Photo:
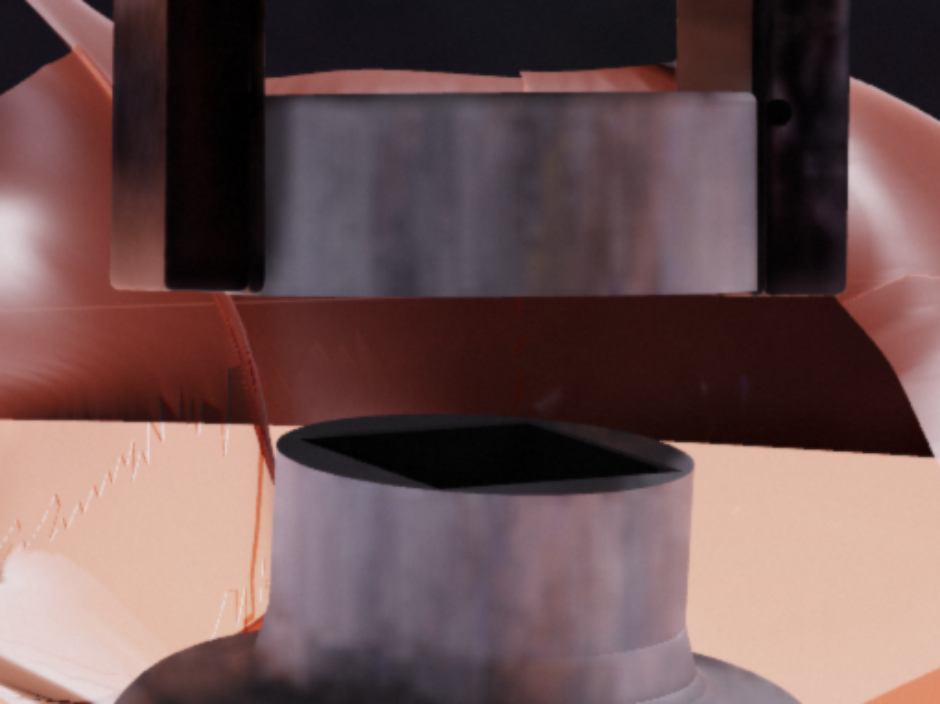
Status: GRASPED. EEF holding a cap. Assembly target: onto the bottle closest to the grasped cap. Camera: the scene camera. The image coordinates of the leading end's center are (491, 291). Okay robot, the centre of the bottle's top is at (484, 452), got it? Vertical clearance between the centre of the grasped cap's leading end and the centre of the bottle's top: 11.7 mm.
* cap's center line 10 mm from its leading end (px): (490, 155)
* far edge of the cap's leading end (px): (493, 286)
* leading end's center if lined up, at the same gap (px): (492, 295)
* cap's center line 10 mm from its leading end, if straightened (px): (497, 157)
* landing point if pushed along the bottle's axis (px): (483, 448)

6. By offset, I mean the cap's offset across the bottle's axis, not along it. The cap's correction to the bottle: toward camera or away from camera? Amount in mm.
Toward camera, 1.6 mm.

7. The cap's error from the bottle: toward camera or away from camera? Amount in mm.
Away from camera, 1.6 mm.

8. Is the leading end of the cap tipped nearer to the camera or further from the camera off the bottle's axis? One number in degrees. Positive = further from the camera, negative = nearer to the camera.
-9

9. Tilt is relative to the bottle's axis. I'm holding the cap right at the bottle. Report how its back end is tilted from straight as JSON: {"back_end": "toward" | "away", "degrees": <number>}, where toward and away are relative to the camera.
{"back_end": "away", "degrees": 9}

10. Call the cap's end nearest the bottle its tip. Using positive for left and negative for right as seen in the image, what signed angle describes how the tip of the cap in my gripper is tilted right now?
-3°

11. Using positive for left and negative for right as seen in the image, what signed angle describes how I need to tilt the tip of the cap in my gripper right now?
3°
